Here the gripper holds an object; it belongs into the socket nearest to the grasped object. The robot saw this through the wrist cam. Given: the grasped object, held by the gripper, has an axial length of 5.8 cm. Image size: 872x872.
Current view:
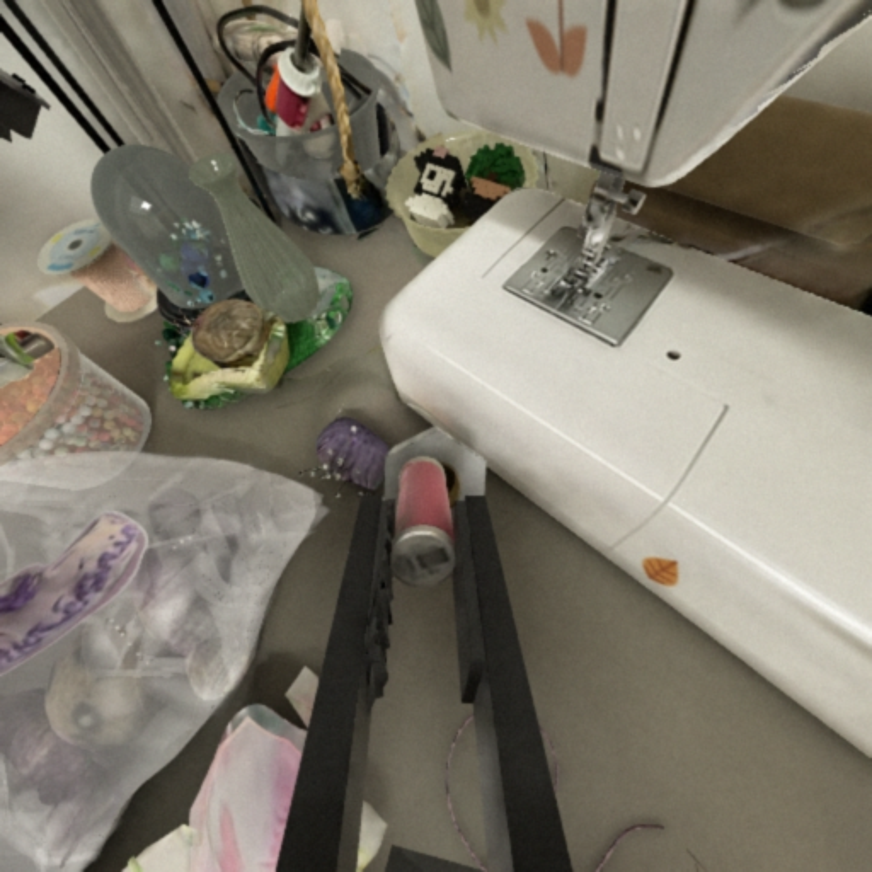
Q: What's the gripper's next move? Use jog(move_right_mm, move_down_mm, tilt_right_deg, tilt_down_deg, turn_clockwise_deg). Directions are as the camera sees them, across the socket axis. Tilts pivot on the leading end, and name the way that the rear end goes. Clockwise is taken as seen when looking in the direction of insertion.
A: jog(5.9, 5.5, -1, -15, 0)
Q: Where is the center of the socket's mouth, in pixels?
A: x=434, y=487
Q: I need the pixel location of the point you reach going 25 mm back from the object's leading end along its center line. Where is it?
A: x=422, y=505
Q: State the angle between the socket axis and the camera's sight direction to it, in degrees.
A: 13°
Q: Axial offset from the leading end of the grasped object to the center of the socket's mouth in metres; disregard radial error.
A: Hard to tell when looking along the axis: roughly 0.0010 to 0.0180 m. A look from the side would settle it.
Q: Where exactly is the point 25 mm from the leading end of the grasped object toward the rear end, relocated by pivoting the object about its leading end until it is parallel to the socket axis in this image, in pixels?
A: x=421, y=490
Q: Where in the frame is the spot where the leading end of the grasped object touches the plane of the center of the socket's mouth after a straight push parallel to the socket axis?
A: x=422, y=476
